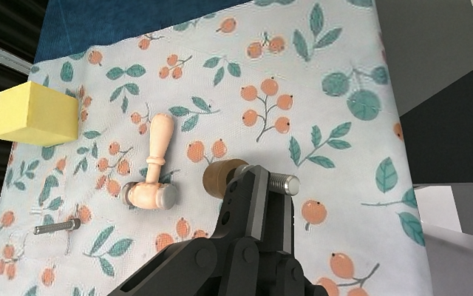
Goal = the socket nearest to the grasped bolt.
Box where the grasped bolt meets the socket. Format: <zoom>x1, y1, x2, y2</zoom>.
<zoom>170, 100, 320, 250</zoom>
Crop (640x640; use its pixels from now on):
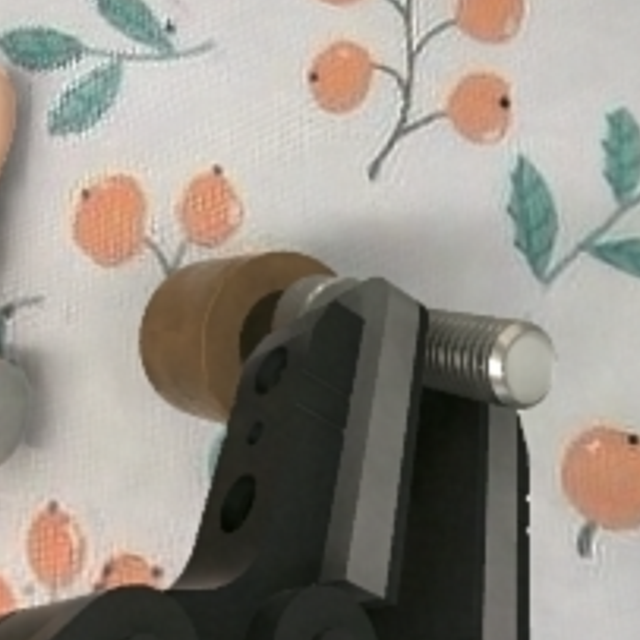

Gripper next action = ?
Swing the grasped bolt's rear end 4.4° up in the image and 2.5° away from the camera, pivoting on its leading end. Shift the grasped bolt 3.7 mm down in the image and 8.8 mm away from the camera. Then push it straight in.
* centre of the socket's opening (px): [287, 343]
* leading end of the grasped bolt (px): [313, 323]
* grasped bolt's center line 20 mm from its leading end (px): [381, 337]
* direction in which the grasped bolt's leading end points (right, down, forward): [-0.44, 0.04, 0.90]
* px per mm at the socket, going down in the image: 5.3
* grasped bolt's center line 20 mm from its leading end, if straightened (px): [386, 326]
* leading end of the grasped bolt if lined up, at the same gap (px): [357, 349]
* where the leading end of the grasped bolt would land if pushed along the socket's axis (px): [248, 321]
